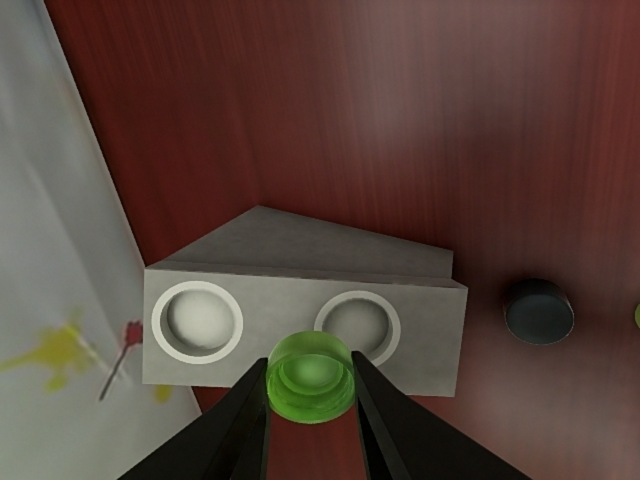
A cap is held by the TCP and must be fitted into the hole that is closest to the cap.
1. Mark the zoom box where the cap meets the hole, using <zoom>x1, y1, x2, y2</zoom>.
<zoom>190, 230, 440, 480</zoom>
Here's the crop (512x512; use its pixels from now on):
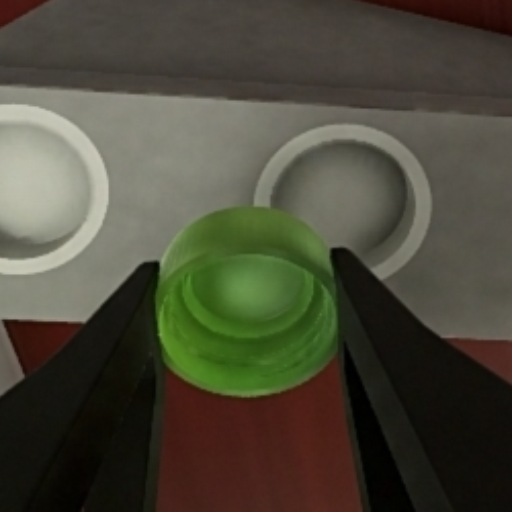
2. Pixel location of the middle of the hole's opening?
x=343, y=207
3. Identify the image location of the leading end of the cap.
x=248, y=272
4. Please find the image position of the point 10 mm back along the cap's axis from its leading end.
x=249, y=313
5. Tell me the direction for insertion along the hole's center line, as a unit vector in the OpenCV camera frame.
[-0.05, -0.12, 0.99]
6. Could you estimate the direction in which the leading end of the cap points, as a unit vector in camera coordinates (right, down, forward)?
[-0.04, -0.33, 0.94]
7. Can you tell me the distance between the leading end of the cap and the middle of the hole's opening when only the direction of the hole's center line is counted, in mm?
29
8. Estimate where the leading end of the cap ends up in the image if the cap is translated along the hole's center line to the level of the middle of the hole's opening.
x=244, y=208
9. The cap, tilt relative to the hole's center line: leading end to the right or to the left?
Right
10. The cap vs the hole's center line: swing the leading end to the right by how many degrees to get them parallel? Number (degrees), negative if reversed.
-3
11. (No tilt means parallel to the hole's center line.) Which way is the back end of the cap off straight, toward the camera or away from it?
Away from the camera, by 12°.
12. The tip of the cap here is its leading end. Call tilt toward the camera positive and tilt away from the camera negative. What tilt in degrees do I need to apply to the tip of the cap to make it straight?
-12°
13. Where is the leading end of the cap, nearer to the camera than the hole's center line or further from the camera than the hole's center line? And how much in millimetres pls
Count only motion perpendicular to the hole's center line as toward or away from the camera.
5 mm nearer
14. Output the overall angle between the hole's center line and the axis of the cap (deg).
13
